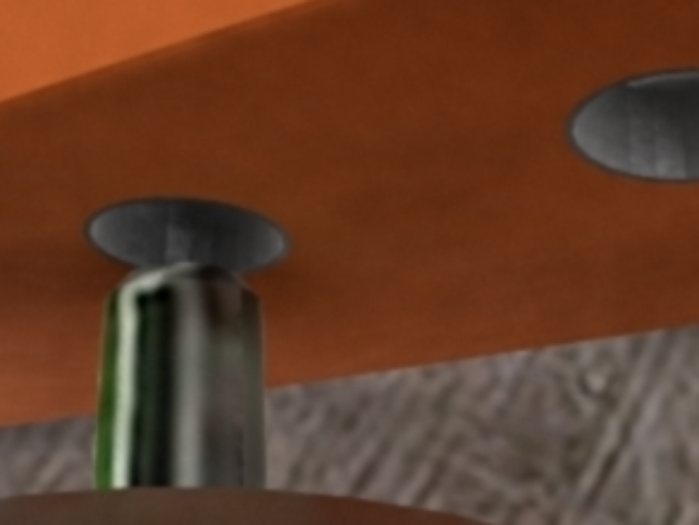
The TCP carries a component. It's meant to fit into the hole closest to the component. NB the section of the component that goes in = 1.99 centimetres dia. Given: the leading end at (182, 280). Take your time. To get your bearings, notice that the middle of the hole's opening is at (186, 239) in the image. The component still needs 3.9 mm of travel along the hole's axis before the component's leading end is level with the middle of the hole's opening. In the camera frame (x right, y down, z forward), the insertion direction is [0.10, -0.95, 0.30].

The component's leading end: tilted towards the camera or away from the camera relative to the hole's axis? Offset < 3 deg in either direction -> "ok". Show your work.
Leading end at (182, 280)
20 mm back along its center line: (181, 439)
If it were straight, that would be at (169, 437)
The difference has a component of 1.5 px away from the camera
At about 2.13 px/mm, that's 1.5 / 2.13 = 0.7 mm
Its tail end leans asin(0.7 / 20) = 2° that way, so its leading end points towards the camera
=> ok
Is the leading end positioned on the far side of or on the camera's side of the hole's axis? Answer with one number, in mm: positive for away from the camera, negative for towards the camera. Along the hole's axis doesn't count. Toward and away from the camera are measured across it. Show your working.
Leading end at (182, 280), hole at (186, 239)
Gap along the axis ≈ 3.9 mm
Pushed straight in, it lands at (185, 251)
Its miss has a component of 12.1 px away from the camera
Scale that way ≈ 3.04 px/mm
Offset = 12.1 / 3.04 = 4.0 mm
=> 4.0
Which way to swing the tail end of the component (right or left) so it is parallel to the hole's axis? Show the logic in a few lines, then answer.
Leading end at (182, 280)
20 mm back along its center line: (181, 439)
If it were straight, that would be at (169, 437)
The difference has a component of 11.7 px right
At about 8.35 px/mm, that's 11.7 / 8.35 = 1.4 mm
Its tail end leans asin(1.4 / 20) = 4° that way, so its leading end points left
=> left
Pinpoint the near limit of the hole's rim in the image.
(189, 200)
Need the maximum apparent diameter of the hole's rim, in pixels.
193
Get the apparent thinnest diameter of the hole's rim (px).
73
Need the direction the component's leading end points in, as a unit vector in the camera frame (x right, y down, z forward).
[0.03, -0.96, 0.27]
